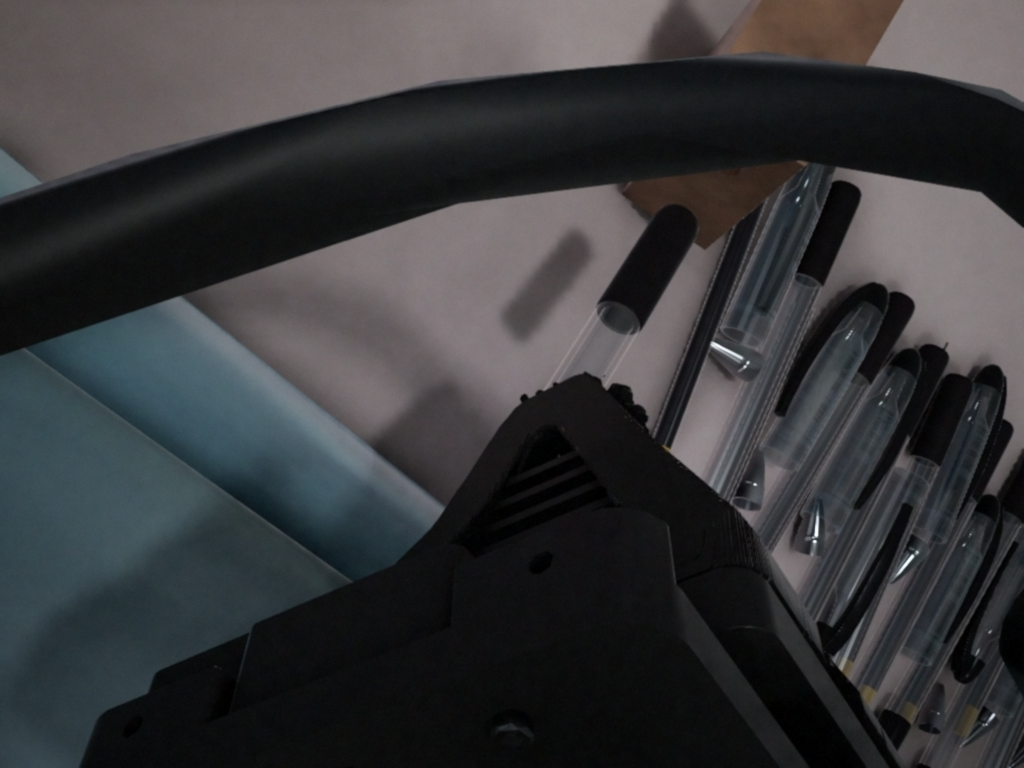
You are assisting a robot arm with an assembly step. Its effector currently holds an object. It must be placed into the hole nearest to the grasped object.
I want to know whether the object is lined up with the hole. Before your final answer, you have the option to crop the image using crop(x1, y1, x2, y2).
crop(560, 90, 830, 360)
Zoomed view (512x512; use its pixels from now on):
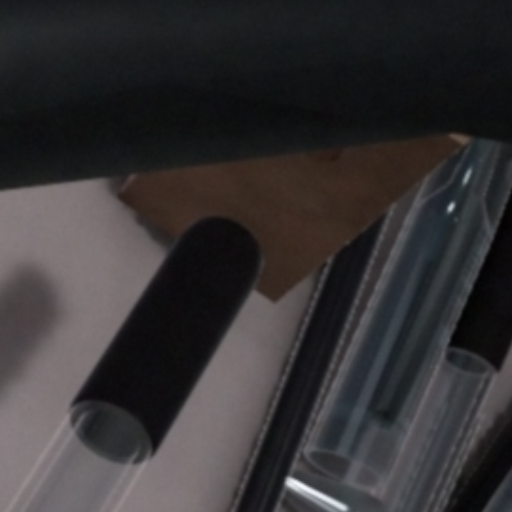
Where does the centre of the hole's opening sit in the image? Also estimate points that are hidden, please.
[300, 130]
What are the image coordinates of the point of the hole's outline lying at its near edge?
[313, 110]
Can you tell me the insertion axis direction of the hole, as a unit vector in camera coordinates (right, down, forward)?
[0.52, -0.82, 0.24]
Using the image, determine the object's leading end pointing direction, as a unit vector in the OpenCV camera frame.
[0.47, -0.72, 0.51]
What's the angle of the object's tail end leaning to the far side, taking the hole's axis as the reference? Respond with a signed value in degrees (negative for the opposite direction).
-16.5
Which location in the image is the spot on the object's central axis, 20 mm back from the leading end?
[147, 373]
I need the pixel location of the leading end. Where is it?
[227, 244]
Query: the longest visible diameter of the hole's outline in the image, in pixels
97 px
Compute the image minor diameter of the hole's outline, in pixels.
47 px
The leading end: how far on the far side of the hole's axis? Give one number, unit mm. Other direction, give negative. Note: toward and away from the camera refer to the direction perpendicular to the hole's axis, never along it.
0
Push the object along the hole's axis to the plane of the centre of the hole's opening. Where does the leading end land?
[298, 127]
